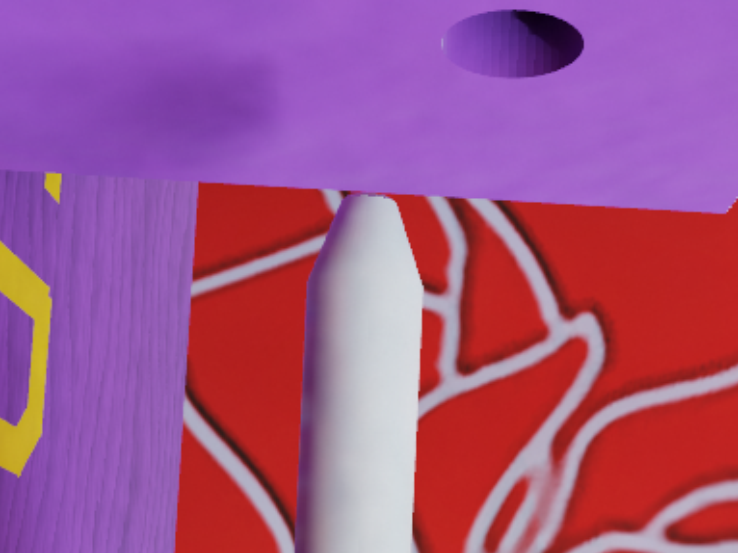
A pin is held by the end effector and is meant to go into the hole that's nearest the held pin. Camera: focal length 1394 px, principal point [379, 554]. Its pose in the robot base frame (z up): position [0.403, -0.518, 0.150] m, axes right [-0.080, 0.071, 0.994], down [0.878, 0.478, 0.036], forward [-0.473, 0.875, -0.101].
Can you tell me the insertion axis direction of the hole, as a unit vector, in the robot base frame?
[-0.93, -0.37, 0.00]
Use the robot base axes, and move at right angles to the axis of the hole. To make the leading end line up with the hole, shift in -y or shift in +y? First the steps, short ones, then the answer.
Move right ≈ 9.2 mm, along [-0.03, 0.07, 1.00]
Move away from the camera ≈ -3.7 mm, along [-0.37, 0.93, -0.07]
y: 9.2 × 0.07 + -3.7 × 0.93 = -2.8 mm
Answer: -y
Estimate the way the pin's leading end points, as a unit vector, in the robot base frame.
[-0.88, -0.48, 0.01]
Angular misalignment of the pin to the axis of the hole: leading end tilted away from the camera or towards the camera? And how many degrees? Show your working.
If it were straight, the pin would be seen about 69° from end-on
It's seen about 76° from end-on
Its rear end leans 76 - 69 = 7° away from the camera, so its leading end points towards the camera
Answer: towards, 7°
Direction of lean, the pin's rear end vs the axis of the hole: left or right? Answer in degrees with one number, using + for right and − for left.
0
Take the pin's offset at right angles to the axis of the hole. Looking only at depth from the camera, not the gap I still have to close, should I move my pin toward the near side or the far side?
Toward the near side.
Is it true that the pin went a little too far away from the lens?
Yes
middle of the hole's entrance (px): [512, 45]
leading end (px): [369, 198]
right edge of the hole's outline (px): [583, 48]
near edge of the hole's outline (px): [517, 9]
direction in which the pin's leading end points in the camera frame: [0.05, -1.00, -0.01]
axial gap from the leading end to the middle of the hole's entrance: 9.5 mm
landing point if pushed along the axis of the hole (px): [375, 66]
